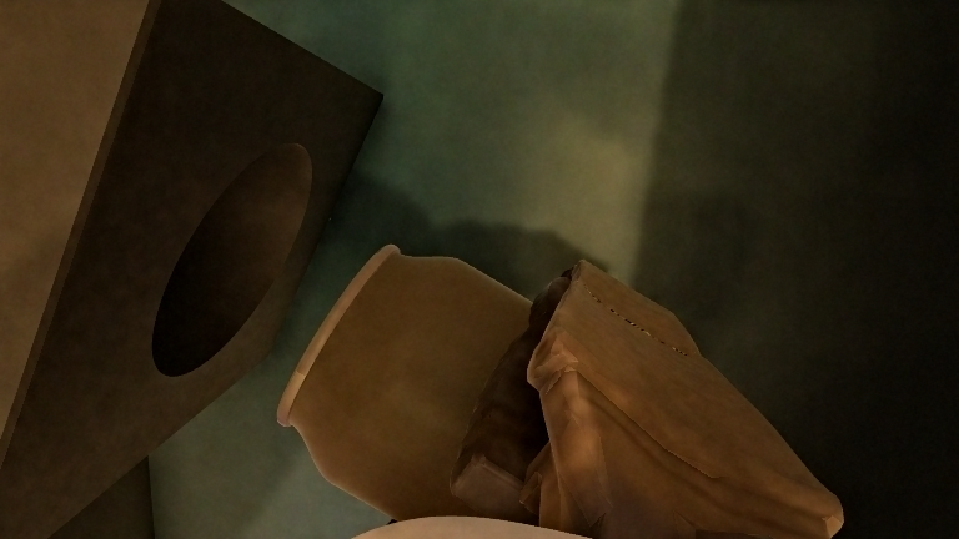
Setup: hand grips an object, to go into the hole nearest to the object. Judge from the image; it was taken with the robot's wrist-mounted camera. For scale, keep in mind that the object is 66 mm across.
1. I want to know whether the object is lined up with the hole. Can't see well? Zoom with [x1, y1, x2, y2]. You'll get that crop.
[30, 0, 550, 520]
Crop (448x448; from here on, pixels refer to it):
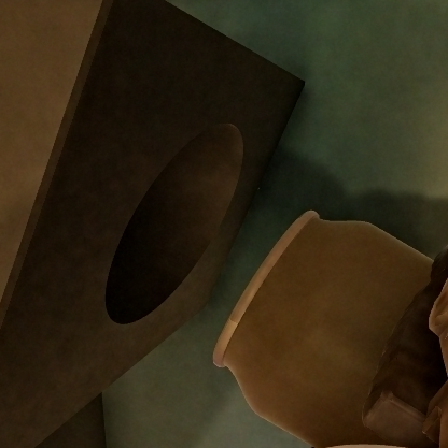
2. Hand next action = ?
Swing the object's tail end 4° up in the image, pivoting on its leading end. Move the object 0.0057 m up in the image and 0.0030 m toward the camera. Then push it straight in.
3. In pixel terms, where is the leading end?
(265, 283)
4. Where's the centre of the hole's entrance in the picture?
(185, 223)
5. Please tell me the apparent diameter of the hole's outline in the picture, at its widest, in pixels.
229 px
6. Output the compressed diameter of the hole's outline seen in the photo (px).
80 px
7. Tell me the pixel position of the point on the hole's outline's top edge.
(240, 132)
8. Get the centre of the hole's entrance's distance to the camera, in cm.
15.0 cm
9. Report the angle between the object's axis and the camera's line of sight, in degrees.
82°
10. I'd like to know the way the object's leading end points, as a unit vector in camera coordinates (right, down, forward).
[-0.86, -0.51, -0.03]
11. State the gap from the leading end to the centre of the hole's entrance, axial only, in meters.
0.0295 m
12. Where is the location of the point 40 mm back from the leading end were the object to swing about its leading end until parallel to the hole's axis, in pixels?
(380, 339)
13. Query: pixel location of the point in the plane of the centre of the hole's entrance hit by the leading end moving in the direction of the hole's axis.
(178, 241)
